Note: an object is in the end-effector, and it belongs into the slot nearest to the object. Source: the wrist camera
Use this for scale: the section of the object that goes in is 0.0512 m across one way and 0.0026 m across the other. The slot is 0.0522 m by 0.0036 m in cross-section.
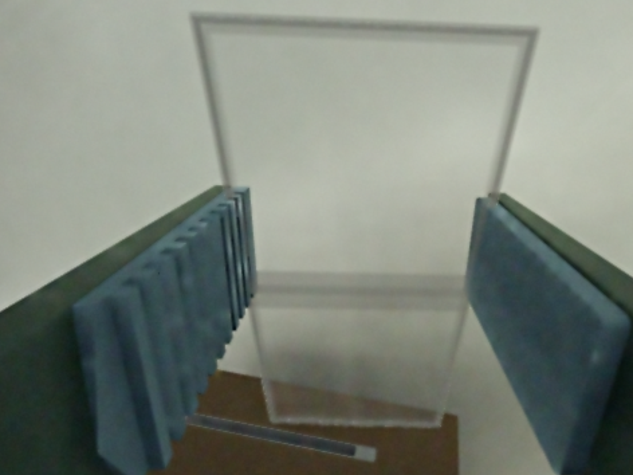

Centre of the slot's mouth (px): [269, 433]
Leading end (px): [355, 423]
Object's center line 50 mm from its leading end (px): [359, 303]
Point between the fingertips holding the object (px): [360, 243]
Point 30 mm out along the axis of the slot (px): [258, 366]
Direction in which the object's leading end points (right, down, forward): [-0.04, 0.83, 0.56]
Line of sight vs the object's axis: 29°
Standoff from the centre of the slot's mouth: 2 mm
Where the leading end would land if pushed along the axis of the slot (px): [355, 427]
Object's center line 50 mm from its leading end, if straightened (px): [361, 297]
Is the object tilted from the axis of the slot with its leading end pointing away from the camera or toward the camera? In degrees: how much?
Away, 2°
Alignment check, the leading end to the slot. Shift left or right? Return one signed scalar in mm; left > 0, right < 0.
26
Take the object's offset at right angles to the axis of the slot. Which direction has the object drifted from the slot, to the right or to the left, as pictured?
It has drifted to the right.
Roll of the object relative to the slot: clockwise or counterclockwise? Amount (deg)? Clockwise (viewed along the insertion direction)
Counterclockwise, 10°
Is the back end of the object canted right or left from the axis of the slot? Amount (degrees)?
Left, 1°
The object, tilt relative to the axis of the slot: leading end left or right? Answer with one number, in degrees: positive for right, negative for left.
1
